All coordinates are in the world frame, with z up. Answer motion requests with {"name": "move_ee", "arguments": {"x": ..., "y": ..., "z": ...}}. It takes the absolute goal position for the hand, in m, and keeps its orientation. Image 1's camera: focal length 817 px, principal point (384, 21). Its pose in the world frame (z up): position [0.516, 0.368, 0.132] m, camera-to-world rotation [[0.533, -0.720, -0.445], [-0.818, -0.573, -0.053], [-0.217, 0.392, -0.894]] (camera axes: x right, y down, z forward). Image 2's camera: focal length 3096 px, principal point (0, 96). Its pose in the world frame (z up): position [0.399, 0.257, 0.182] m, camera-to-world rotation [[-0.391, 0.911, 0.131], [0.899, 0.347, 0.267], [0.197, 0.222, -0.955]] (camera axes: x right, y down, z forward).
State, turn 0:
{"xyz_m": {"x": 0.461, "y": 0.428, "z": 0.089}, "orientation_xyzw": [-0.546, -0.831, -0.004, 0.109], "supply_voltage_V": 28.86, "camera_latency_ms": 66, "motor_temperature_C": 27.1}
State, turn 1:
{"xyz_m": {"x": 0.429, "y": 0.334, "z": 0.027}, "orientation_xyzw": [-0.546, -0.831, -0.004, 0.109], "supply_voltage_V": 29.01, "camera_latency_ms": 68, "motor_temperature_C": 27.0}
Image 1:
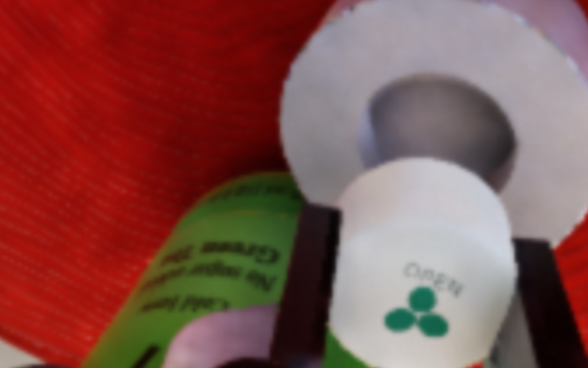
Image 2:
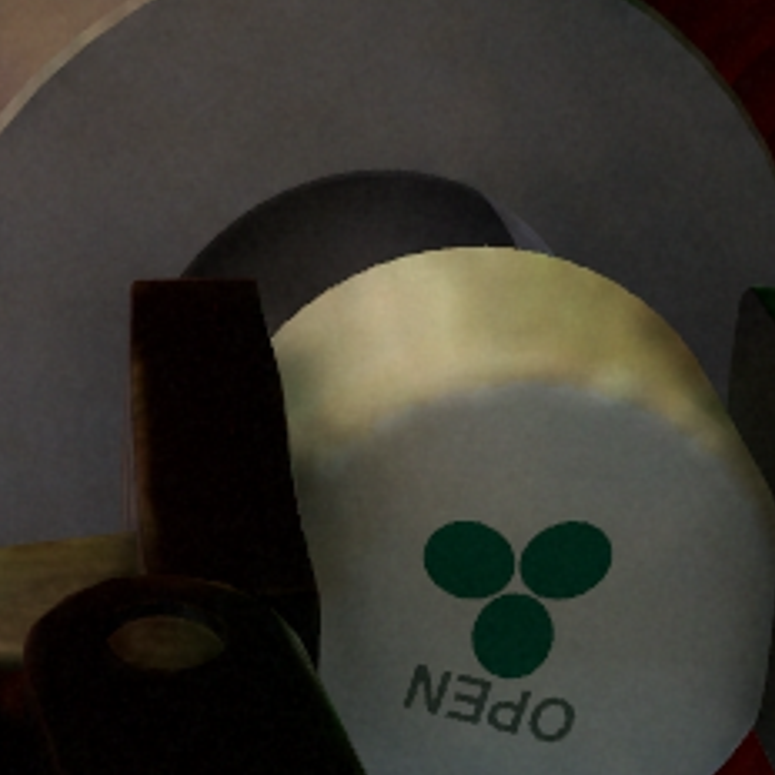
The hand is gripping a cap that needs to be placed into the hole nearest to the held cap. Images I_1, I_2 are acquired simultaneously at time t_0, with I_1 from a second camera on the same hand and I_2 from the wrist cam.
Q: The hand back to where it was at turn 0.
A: {"name": "move_ee", "arguments": {"x": 0.461, "y": 0.428, "z": 0.089}}

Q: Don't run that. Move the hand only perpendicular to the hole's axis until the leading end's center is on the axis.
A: {"name": "move_ee", "arguments": {"x": 0.431, "y": 0.336, "z": 0.027}}
